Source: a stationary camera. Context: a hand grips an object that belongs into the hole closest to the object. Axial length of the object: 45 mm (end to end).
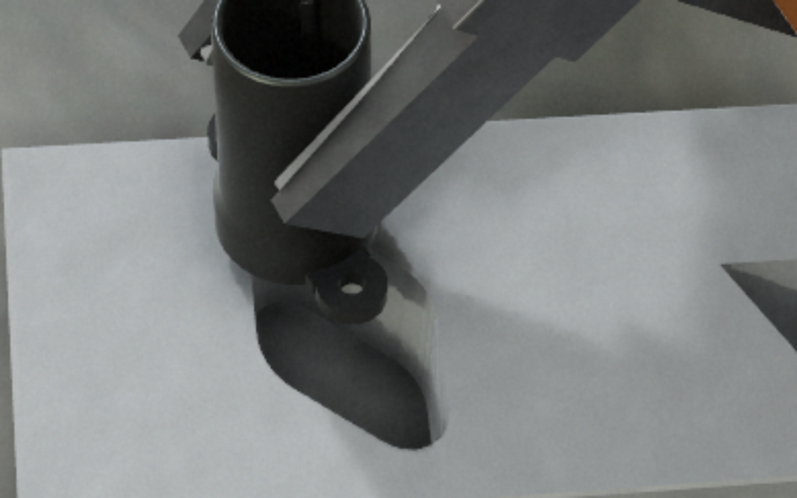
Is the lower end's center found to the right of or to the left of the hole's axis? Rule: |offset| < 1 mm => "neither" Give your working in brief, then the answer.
Lower end at (296, 217), hole at (347, 326)
Gap along the axis ≈ 3.8 mm
Pushed straight in, it lands at (296, 231)
Its miss has a component of 56.3 px to the left
Scale that way ≈ 6.89 px/mm
Offset = 56.3 / 6.89 = 8.2 mm
Answer: left
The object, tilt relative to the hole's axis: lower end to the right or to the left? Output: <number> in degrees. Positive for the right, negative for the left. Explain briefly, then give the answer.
Lower end at (296, 217)
30 mm back along its center line: (293, 90)
If it were straight, that would be at (300, 100)
The difference has a component of 8.4 px to the left
At about 7.3 px/mm, that's 8.4 / 7.3 = 1.2 mm
Its top leans asin(1.2 / 30) = 2° that way, so its lower end points to the right
Answer: 2
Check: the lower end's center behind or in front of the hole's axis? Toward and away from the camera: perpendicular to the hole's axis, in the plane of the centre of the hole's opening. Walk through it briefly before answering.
Lower end at (296, 217), hole at (347, 326)
Gap along the axis ≈ 3.8 mm
Pushed straight in, it lands at (296, 231)
Its miss has a component of 92.7 px away from the viewer
Scale that way ≈ 5.88 px/mm
Offset = 92.7 / 5.88 = 15.8 mm
Answer: behind
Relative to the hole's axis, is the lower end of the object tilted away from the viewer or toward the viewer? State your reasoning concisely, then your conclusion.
If it were straight, the object would be seen about 32° from end-on
It's seen about 36° from end-on
Its top leans 36 - 32 = 4° away from the viewer, so its lower end points toward the viewer
Answer: toward
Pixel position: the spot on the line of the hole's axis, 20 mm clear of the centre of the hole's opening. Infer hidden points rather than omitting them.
(352, 254)
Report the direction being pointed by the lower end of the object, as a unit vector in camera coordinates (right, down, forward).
[-0.04, 0.55, 0.83]
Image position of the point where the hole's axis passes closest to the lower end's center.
(348, 313)
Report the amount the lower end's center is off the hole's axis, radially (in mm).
17.8
